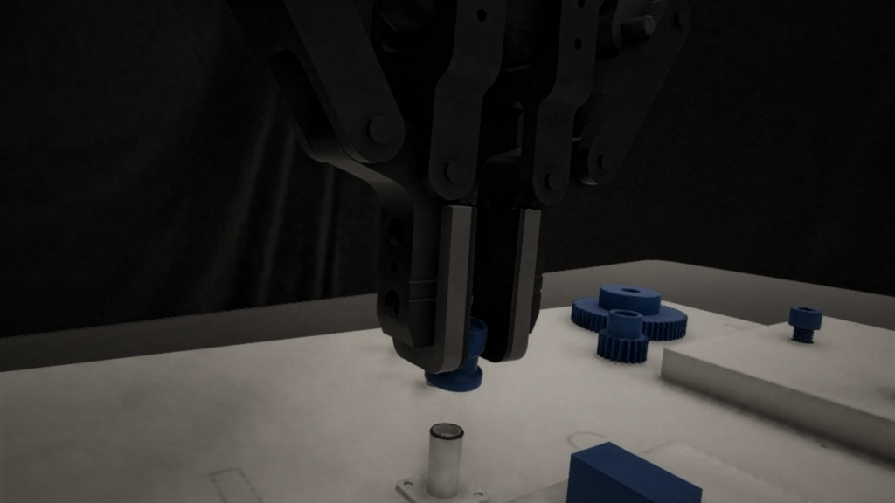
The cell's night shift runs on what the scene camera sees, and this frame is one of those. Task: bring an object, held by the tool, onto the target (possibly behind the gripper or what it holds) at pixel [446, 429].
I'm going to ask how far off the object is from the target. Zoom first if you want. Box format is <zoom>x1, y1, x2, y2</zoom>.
<zoom>390, 360, 500, 470</zoom>
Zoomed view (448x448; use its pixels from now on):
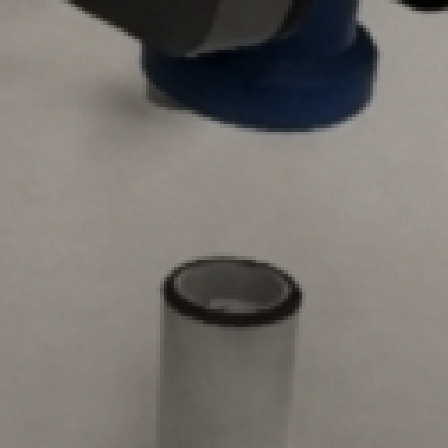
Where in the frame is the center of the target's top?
[232, 285]
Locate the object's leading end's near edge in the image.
[251, 132]
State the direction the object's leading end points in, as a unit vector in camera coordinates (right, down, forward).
[-0.13, 0.97, 0.20]
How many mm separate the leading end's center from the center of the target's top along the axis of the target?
11 mm
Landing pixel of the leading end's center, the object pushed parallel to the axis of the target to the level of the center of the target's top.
[243, 258]
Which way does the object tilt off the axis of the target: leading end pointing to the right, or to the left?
Left
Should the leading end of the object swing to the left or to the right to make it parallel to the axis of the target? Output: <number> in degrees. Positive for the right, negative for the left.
4
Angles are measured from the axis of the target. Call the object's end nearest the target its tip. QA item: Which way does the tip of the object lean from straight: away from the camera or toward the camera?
The tip leans 4° away from the camera.
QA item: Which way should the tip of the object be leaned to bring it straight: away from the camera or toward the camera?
The tip should be leaned 4° toward the camera.
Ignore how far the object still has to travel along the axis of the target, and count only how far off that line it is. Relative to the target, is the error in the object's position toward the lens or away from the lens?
Away from the lens
